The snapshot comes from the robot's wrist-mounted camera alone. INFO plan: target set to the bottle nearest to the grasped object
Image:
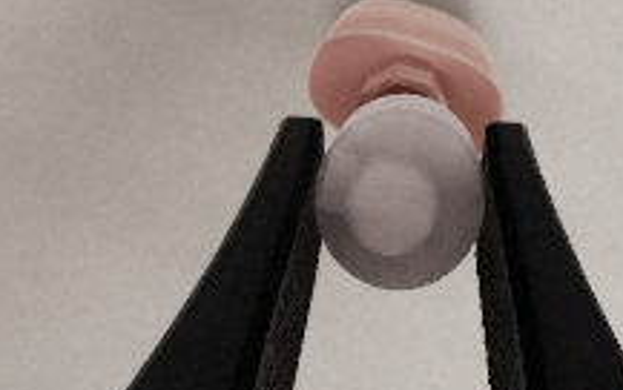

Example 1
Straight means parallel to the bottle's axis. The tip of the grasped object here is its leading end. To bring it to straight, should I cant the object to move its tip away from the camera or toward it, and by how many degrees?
Tip toward the camera, 4°
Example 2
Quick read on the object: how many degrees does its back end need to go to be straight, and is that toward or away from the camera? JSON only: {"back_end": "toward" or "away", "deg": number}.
{"back_end": "away", "deg": 4}
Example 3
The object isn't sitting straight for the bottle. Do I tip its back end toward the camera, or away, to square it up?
Away
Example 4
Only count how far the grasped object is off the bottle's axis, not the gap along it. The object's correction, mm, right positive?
-1.7 mm
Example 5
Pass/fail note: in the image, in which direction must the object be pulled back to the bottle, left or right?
Left
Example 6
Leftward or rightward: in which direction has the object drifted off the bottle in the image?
Rightward
